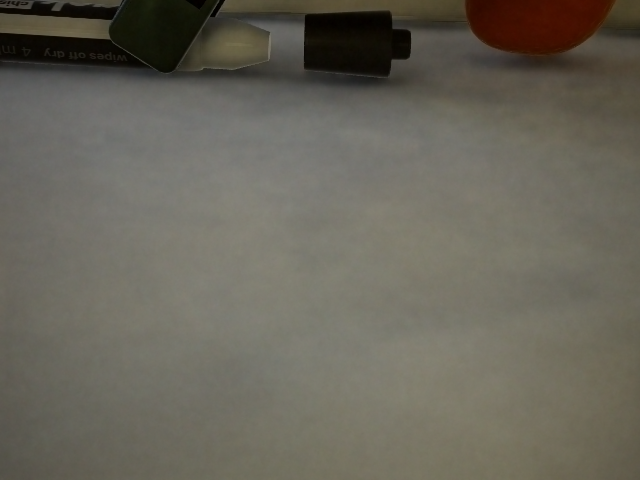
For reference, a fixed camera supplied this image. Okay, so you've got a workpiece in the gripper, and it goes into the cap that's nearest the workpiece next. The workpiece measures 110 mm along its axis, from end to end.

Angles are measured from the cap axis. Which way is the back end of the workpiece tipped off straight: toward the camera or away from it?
The back end is tipped away from the camera.
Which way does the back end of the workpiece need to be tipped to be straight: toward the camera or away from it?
The back end needs to be tipped toward the camera.
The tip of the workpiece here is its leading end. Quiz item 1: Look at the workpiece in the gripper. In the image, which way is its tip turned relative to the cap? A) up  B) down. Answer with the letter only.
B
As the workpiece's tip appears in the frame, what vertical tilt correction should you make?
Tip tilted up
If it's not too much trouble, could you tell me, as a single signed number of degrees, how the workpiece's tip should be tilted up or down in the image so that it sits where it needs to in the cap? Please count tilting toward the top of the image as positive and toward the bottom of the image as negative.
+2°
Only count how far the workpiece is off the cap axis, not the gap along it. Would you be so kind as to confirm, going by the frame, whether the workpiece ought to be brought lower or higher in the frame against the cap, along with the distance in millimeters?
Higher, 1.4 mm
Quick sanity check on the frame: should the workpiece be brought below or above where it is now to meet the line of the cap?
Above
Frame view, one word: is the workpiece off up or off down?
down
